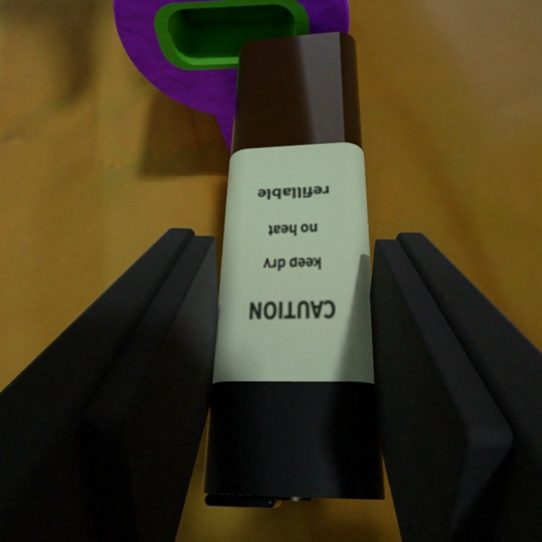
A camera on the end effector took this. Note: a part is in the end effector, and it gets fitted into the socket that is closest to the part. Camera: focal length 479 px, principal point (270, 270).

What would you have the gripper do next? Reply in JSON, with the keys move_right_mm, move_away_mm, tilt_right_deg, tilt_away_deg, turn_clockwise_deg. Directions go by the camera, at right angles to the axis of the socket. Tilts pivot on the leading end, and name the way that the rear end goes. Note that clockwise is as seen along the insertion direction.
{"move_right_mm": -13.6, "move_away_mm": 0.5, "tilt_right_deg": 1, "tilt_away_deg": -1, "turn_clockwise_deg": 5}
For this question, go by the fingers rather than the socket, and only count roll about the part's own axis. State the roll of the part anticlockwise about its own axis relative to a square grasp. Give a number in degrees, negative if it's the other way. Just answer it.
+6
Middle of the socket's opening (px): (232, 36)
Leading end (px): (297, 58)
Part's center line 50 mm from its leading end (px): (295, 280)
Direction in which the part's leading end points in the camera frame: [0.03, -0.91, 0.41]
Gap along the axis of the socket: 6.4 mm
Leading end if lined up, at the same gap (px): (231, 58)
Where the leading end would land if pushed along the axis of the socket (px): (297, 36)
